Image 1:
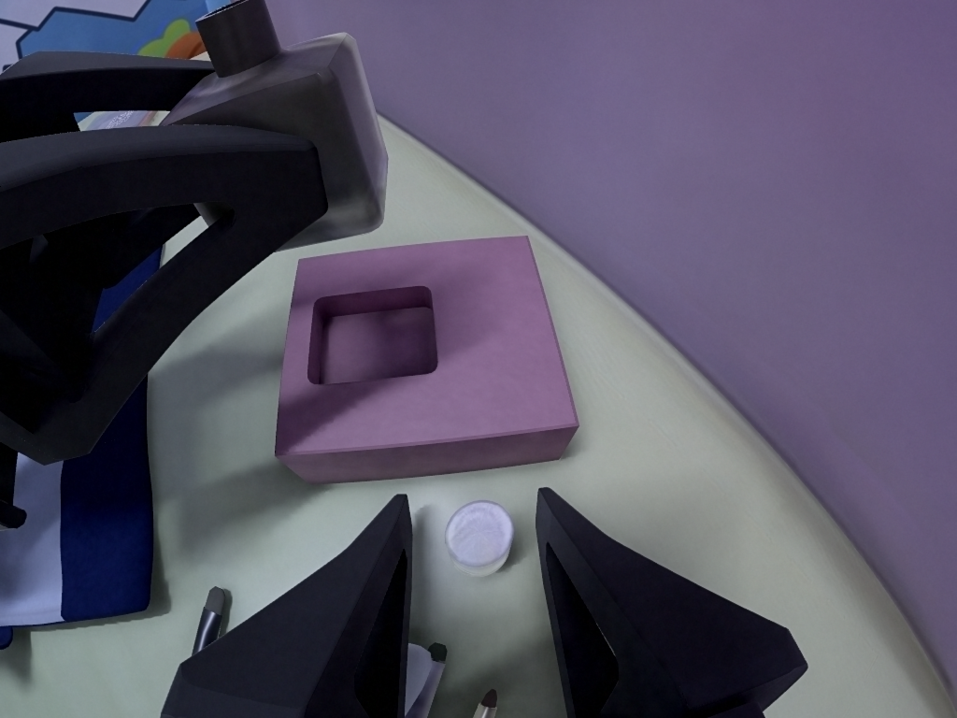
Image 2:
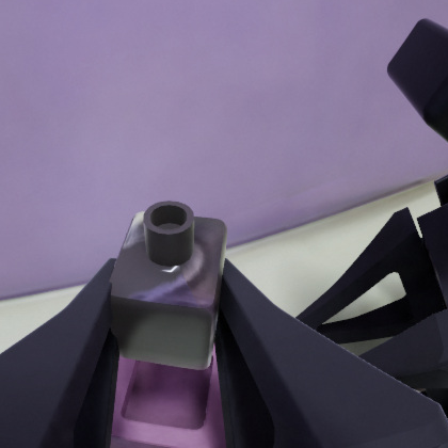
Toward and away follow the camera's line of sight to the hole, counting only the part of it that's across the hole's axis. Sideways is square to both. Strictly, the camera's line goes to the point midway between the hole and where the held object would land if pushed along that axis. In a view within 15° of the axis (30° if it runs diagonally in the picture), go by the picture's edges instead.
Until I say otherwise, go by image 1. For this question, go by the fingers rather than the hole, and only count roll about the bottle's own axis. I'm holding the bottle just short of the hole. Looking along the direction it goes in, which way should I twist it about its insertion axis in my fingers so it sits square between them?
Counterclockwise
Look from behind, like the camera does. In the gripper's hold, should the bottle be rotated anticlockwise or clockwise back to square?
It should be rotated anticlockwise by 12 degrees.
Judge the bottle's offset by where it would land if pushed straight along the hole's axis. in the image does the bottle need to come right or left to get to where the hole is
right
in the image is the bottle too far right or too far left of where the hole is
too far left
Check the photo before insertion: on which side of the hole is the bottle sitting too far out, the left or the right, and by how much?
The left, 4.1 mm
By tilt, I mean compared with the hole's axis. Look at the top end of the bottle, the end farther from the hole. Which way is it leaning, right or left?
Left
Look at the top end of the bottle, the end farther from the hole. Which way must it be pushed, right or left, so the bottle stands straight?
Right
